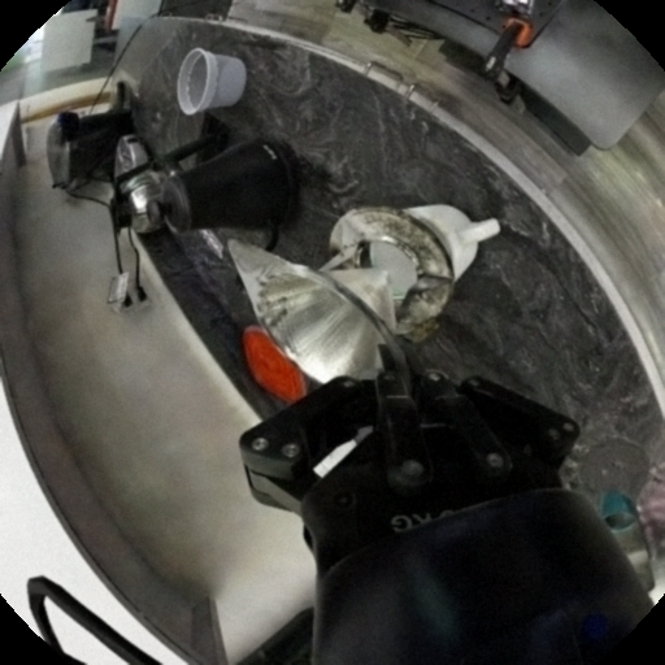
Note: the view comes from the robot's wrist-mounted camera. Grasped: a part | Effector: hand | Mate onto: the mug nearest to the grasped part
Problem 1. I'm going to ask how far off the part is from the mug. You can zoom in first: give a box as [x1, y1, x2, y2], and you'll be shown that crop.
[280, 170, 510, 400]
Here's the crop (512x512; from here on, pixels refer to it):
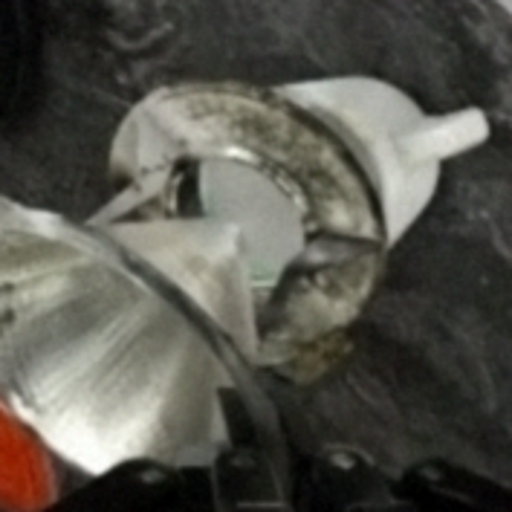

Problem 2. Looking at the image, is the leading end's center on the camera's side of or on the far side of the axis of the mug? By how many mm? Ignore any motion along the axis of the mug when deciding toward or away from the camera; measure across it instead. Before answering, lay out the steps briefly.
Leading end at [239, 221], mug at [288, 196]
Gap along the axis ≈ 34.3 mm
Pushed straight on, it lands at [285, 195]
Its miss has a component of 2.4 px away from the camera
Scale that way ≈ 2.3 px/mm
Offset = 2.4 / 2.3 = 1.0 mm
Answer: 1.0 mm to the far side

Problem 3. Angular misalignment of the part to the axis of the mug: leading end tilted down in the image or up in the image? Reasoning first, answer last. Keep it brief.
Leading end at [239, 221]
50 mm back along its center line: [161, 315]
If it were straight, that would be at [148, 275]
The difference has a component of 41.4 px down in the image
At about 3.63 px/mm, that's 41.4 / 3.63 = 11.4 mm
Its back end leans asin(11.4 / 50) = 13° that way, so its leading end points up in the image
Answer: up

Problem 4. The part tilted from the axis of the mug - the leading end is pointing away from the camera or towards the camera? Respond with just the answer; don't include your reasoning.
towards
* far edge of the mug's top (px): [214, 239]
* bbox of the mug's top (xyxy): [197, 89, 392, 296]
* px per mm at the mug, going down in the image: 2.7
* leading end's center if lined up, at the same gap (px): [243, 222]
